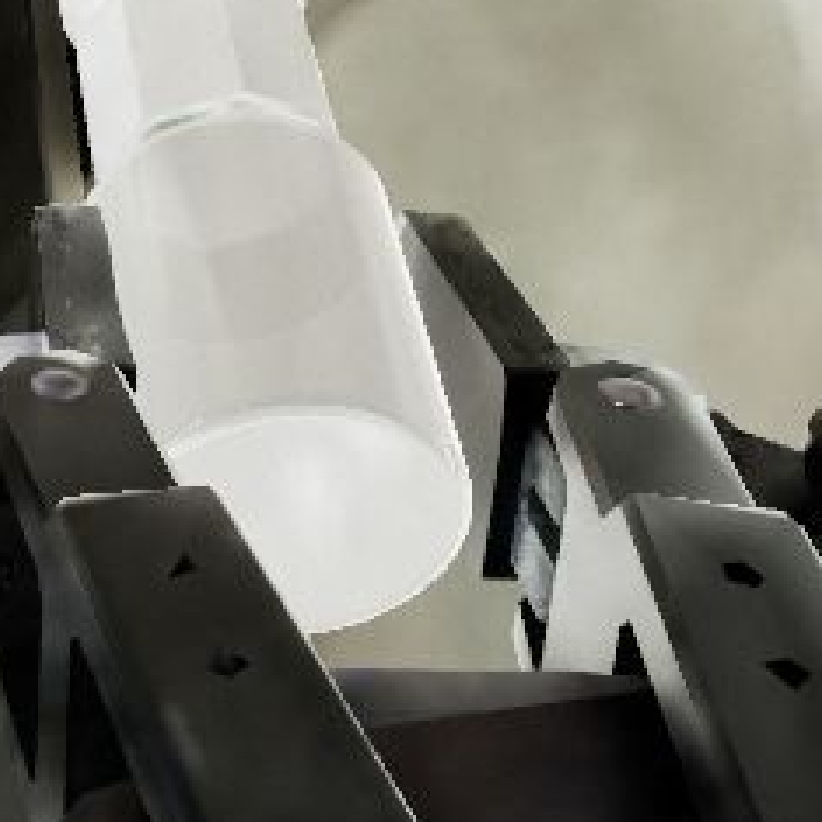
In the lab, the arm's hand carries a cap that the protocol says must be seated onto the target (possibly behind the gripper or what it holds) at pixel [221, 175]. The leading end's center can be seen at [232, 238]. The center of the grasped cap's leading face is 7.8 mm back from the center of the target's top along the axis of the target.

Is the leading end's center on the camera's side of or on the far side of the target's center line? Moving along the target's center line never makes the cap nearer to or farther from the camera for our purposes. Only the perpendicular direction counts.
Far side
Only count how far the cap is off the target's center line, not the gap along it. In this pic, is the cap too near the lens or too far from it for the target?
Too far
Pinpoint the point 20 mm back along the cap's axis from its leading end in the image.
[259, 365]
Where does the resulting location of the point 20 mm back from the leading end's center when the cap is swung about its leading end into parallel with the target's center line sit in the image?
[265, 391]
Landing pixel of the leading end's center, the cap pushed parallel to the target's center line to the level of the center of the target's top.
[220, 184]
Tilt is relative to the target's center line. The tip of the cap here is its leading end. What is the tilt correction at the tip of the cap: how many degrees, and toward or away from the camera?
13° toward the camera
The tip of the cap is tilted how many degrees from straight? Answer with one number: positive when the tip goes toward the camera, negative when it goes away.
-13°
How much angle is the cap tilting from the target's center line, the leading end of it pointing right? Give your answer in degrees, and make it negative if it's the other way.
0
